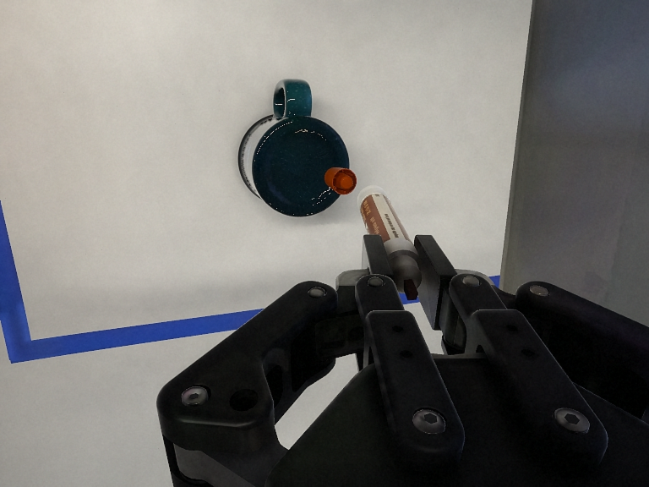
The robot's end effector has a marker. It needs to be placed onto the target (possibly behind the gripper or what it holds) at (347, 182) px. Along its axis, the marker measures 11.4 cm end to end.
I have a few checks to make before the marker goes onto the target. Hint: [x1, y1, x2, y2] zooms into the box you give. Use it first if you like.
[320, 150, 420, 250]
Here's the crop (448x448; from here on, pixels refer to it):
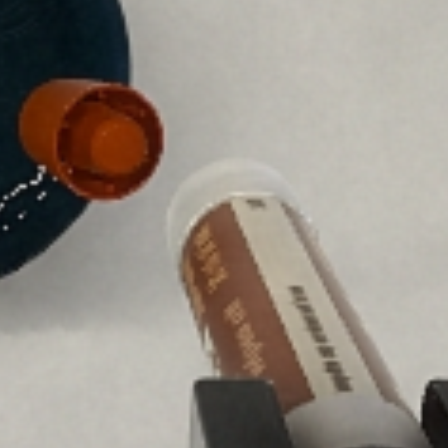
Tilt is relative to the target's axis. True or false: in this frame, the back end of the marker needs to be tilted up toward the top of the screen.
True
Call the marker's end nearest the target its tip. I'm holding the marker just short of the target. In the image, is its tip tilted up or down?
Up
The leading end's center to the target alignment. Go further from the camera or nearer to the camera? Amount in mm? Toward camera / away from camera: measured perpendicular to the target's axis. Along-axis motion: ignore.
nearer, 3.5 mm
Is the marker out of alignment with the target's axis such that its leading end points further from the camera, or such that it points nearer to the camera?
further
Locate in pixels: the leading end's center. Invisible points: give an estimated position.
[233, 223]
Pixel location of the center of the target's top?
[121, 148]
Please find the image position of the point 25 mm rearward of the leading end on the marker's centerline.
[258, 283]
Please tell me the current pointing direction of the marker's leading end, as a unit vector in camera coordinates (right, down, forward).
[-0.02, -0.39, 0.92]
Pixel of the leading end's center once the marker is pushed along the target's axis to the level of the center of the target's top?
[132, 180]
